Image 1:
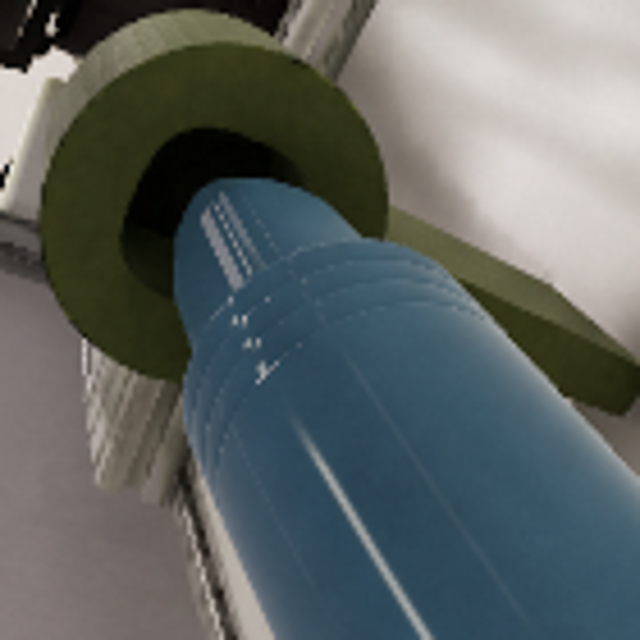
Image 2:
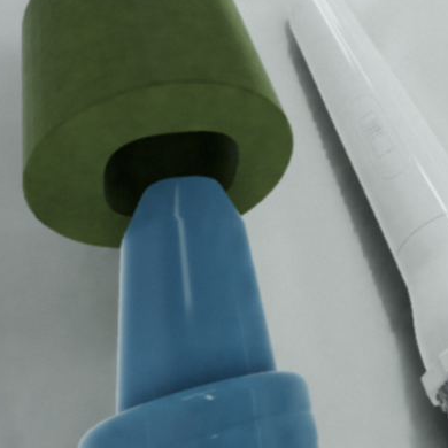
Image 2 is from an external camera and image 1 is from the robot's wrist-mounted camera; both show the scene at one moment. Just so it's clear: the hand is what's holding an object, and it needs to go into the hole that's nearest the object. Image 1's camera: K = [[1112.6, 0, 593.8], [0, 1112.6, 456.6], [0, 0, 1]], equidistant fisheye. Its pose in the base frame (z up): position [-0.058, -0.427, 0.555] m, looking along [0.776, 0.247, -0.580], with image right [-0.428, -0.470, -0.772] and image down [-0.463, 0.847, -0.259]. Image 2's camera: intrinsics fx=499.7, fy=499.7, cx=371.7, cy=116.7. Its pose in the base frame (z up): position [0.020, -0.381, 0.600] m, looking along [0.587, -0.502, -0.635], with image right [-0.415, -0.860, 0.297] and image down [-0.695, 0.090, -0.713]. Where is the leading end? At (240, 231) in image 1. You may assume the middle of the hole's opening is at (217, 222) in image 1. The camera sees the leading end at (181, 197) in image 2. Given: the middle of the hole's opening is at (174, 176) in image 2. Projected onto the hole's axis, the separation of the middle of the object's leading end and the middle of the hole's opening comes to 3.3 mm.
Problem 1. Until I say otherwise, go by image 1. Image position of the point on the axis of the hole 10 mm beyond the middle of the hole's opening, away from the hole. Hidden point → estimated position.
(227, 245)
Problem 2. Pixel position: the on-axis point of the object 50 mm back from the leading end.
(381, 457)
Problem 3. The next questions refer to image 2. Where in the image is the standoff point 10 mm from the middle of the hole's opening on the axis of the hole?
(185, 219)
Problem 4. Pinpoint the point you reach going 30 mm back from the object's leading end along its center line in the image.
(196, 367)
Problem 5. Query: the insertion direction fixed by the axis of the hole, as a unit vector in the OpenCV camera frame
[-0.42, -0.70, 0.59]
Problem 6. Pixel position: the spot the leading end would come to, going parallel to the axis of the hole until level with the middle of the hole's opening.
(177, 184)
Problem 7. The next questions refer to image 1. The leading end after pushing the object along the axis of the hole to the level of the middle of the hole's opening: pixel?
(236, 224)
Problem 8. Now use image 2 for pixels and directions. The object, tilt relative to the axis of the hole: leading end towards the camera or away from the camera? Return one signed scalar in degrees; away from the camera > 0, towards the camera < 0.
-8
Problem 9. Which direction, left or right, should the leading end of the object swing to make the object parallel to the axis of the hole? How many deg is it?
left, 7 degrees
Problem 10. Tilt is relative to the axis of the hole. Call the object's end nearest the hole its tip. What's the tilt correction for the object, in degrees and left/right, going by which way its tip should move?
7° left
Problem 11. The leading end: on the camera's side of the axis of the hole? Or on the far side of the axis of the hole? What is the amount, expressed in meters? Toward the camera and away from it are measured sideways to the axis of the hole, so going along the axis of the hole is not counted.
far side, 0.0026 m
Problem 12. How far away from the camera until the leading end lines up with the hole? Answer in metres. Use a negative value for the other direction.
-0.0026
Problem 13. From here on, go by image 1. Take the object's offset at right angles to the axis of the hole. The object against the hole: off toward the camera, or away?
away
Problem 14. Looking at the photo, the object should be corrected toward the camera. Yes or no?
Yes
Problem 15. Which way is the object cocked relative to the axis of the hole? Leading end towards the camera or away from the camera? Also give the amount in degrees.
towards, 11 degrees
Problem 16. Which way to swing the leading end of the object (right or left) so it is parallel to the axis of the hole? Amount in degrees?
right, 2 degrees
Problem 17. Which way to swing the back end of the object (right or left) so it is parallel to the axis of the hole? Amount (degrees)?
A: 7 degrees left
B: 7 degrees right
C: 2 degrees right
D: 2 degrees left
D
